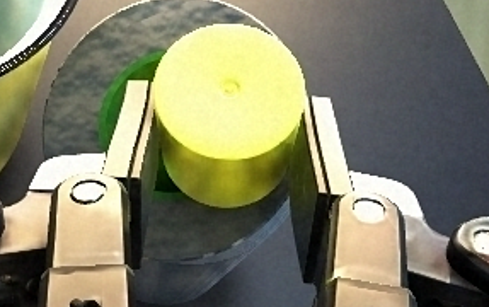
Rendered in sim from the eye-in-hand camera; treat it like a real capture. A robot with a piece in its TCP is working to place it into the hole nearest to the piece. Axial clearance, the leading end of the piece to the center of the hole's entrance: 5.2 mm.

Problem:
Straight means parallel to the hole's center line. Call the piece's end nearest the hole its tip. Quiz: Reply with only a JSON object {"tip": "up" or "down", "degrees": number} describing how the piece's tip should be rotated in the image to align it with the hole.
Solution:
{"tip": "up", "degrees": 12}
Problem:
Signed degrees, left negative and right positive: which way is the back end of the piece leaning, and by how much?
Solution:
+8°
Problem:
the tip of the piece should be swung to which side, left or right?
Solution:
right
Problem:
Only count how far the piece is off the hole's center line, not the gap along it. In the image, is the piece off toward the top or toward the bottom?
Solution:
Bottom
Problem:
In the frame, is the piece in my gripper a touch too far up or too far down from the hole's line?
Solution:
down
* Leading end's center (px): (226, 145)
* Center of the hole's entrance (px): (173, 123)
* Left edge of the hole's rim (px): (105, 124)
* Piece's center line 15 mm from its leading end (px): (228, 118)
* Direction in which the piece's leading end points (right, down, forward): [-0.05, 0.39, 0.92]
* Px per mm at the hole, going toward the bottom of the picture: 4.0
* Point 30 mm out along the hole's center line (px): (142, 92)
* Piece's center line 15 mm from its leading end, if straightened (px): (217, 133)
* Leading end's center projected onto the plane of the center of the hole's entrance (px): (229, 149)
